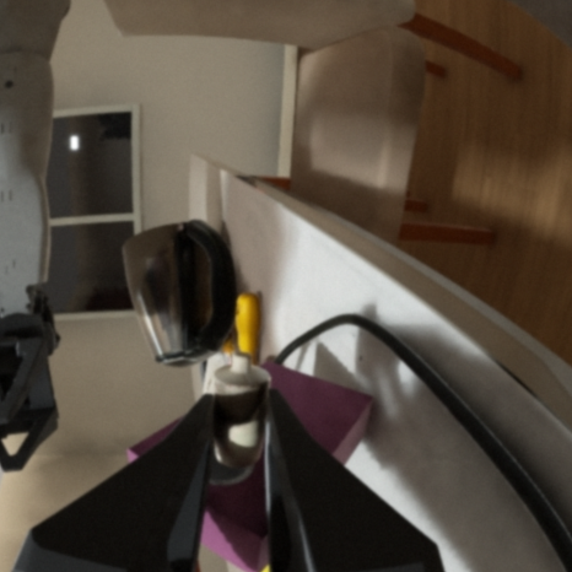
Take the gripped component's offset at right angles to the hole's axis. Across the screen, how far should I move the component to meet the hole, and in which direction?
6 mm to the left
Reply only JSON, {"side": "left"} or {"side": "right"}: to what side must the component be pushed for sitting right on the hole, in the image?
{"side": "left"}
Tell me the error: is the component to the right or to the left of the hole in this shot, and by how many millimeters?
To the right, 6 millimeters
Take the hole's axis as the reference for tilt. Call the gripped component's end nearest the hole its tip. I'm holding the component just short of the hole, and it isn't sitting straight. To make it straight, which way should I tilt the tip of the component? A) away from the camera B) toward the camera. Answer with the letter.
A
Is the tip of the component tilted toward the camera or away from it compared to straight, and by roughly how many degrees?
Toward the camera, 6.6°
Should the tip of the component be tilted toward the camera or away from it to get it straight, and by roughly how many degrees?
Away from the camera, 6.6°
